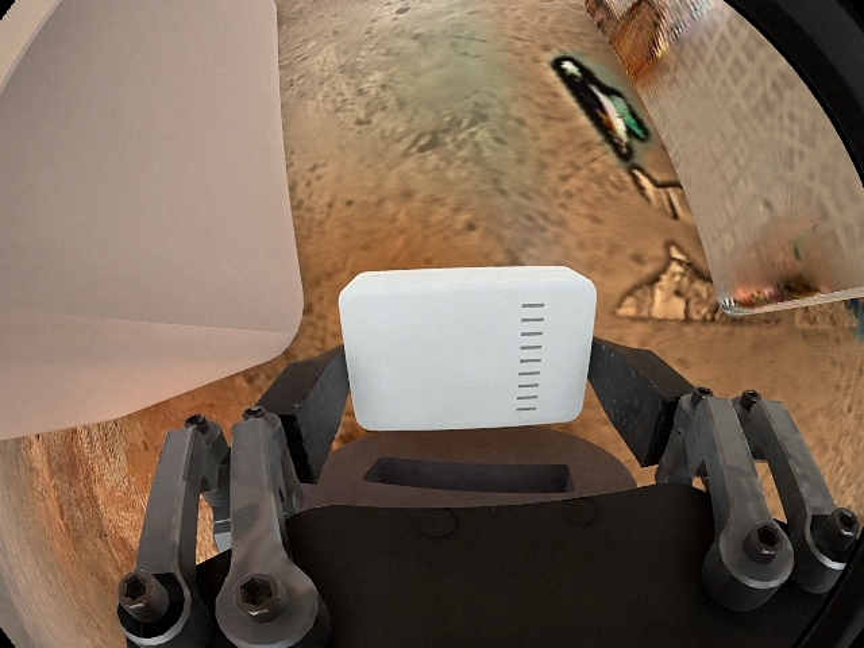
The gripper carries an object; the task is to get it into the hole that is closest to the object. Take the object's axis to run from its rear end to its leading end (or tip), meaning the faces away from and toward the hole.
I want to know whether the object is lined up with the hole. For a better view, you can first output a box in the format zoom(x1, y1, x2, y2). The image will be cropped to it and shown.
zoom(330, 210, 740, 620)
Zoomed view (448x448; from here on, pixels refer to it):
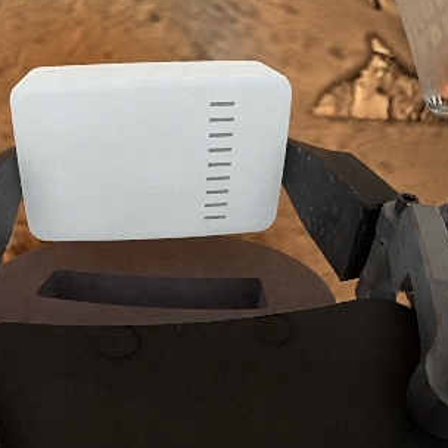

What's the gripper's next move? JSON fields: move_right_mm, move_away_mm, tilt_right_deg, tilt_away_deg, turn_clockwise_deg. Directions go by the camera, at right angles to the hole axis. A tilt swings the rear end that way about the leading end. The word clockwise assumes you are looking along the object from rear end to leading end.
{"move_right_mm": -0.3, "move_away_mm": 0.6, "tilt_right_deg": 0, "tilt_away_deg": 15, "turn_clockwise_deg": 11}

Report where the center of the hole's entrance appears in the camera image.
[151, 290]

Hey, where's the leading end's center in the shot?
[152, 222]

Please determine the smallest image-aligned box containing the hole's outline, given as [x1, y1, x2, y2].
[33, 269, 269, 309]

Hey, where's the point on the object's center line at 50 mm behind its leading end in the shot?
[151, 75]

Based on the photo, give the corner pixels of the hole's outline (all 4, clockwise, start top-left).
[55, 269], [260, 277], [269, 309], [33, 295]

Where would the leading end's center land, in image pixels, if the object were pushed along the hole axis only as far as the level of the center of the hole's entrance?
[152, 291]
